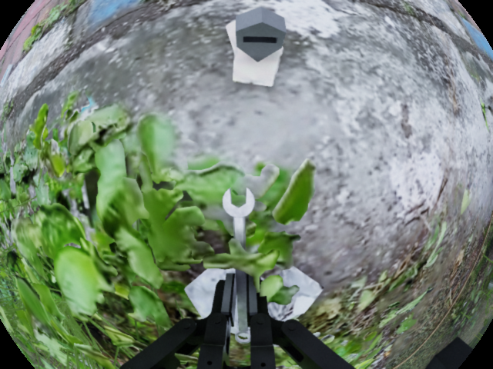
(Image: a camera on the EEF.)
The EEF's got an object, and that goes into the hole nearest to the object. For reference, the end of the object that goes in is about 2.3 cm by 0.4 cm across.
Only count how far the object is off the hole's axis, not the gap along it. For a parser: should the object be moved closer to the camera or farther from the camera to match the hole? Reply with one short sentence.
It should be moved closer to the camera.

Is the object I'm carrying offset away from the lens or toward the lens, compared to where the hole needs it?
It's offset away from the lens.

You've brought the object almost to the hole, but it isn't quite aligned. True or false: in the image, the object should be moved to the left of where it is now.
False
